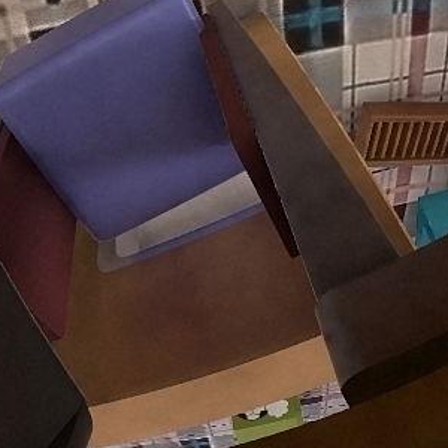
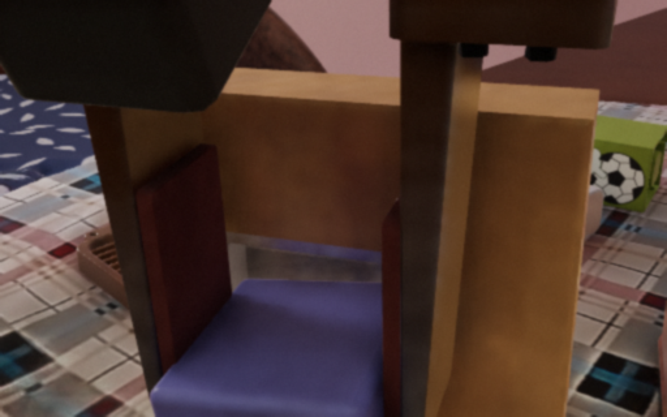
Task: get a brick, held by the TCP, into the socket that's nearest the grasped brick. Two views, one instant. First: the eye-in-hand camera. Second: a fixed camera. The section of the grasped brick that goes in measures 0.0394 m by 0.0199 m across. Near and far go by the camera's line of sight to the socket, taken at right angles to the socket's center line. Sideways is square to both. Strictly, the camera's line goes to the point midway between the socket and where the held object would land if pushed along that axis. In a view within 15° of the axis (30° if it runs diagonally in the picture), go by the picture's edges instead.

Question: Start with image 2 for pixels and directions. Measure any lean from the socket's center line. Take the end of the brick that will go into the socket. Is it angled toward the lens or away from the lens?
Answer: Toward the lens
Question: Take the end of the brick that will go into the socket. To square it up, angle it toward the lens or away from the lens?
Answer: Away from the lens
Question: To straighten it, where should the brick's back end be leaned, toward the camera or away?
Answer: It should be leaned toward the camera.
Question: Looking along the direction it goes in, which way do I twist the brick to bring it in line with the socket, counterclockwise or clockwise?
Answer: Twist it 7° clockwise.
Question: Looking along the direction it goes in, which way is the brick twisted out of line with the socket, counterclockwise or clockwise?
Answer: It's twisted 7° counterclockwise out of line.
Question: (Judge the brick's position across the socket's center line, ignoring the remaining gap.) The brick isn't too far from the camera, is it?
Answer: No, it isn't.
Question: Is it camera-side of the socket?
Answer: Yes.
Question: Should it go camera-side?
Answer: No.
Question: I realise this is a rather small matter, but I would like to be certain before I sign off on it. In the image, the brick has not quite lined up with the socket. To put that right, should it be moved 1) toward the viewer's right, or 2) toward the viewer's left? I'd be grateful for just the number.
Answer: 2
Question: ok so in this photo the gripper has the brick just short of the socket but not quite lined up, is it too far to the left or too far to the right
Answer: too far to the right
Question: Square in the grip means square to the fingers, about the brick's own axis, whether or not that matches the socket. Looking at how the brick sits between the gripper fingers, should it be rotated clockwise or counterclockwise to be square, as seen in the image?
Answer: Clockwise
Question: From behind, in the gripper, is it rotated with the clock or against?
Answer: against
